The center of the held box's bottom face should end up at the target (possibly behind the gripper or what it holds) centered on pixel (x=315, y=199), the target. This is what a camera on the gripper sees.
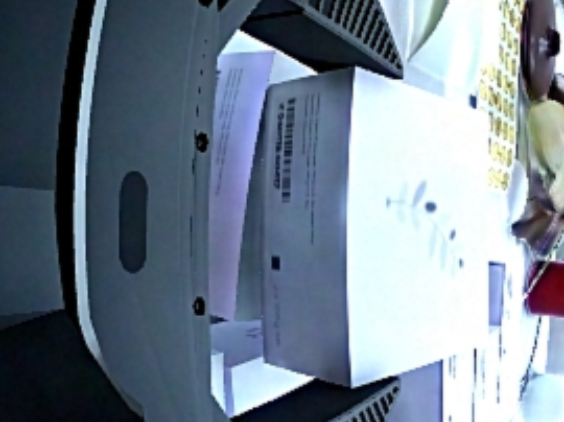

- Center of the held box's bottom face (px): (341, 226)
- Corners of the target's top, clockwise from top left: (275, 48), (381, 110), (356, 313), (233, 323)
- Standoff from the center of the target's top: 14.5 mm
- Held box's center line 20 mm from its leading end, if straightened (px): (382, 231)
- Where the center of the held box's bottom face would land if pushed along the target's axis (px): (314, 222)

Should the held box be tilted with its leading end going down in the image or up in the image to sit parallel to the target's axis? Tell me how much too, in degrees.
4° up

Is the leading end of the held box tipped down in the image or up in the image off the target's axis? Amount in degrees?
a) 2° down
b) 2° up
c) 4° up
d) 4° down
d

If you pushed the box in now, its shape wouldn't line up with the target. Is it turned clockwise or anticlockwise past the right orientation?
It's turned anticlockwise past it.

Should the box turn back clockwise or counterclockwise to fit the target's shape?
clockwise

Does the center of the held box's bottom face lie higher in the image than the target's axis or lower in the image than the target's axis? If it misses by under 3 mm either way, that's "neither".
Lower

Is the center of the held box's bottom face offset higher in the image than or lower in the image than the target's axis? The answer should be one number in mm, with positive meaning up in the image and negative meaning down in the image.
-10.0

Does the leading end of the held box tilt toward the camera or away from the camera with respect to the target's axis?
Away

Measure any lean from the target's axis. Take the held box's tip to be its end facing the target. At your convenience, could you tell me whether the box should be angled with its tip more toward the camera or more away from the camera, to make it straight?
Toward
